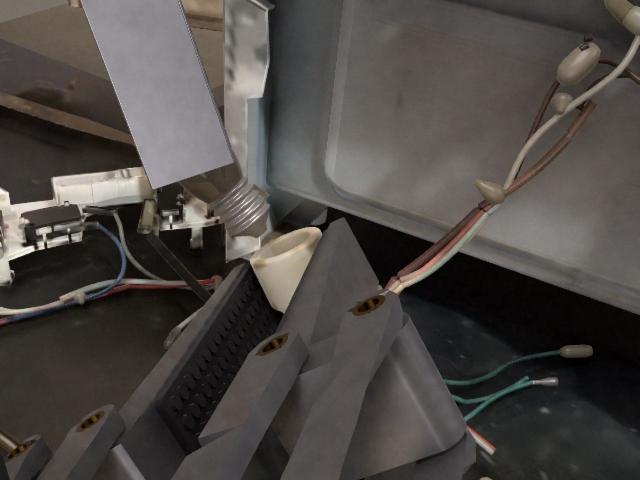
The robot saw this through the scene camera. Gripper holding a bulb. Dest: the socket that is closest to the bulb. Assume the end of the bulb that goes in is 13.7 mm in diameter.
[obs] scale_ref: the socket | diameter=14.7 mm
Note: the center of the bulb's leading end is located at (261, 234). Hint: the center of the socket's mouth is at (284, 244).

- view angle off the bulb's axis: 80°
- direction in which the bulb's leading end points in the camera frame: [0.61, 0.76, 0.22]
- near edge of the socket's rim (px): (287, 250)
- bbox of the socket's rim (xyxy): [259, 231, 309, 257]
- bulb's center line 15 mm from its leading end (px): (227, 192)
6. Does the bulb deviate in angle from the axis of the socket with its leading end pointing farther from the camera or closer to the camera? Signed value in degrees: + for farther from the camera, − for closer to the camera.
-3
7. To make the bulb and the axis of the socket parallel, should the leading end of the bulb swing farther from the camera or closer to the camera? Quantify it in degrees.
3° farther
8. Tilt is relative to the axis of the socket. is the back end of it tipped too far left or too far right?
left
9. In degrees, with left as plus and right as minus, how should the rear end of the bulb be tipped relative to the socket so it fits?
-14°
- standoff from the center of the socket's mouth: 5.1 mm
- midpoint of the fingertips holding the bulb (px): (192, 159)
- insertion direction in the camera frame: [0.40, 0.88, 0.27]
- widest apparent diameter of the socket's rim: 55 px
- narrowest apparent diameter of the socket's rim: 14 px
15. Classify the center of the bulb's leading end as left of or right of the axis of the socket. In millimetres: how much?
4.4 mm left
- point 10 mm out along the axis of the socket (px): (269, 212)
